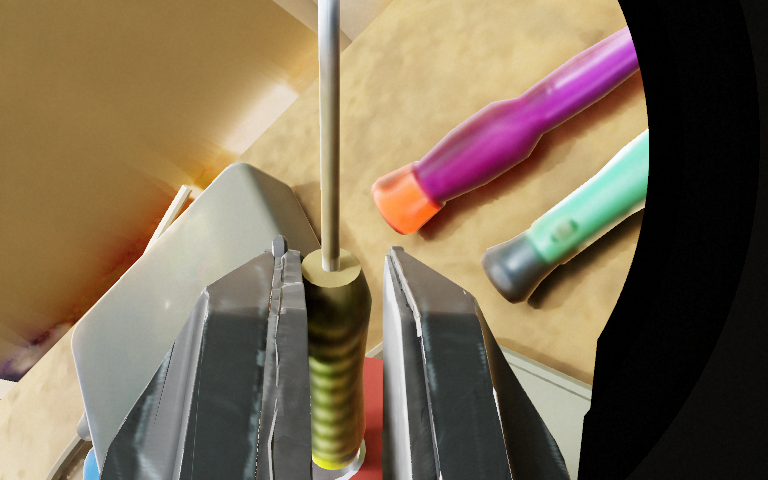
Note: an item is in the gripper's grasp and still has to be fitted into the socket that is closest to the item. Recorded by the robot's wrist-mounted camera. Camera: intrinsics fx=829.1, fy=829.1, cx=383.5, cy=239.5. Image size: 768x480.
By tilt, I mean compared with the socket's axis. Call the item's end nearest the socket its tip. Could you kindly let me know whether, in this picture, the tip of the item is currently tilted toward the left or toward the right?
The tip is tilted toward the left.

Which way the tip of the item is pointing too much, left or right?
It points too much to the left.

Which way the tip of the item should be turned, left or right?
It should be turned to the right.

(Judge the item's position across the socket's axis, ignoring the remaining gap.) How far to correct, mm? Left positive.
1.6 mm

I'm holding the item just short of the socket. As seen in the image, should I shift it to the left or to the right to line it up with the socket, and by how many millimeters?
To the left, 1.6 mm
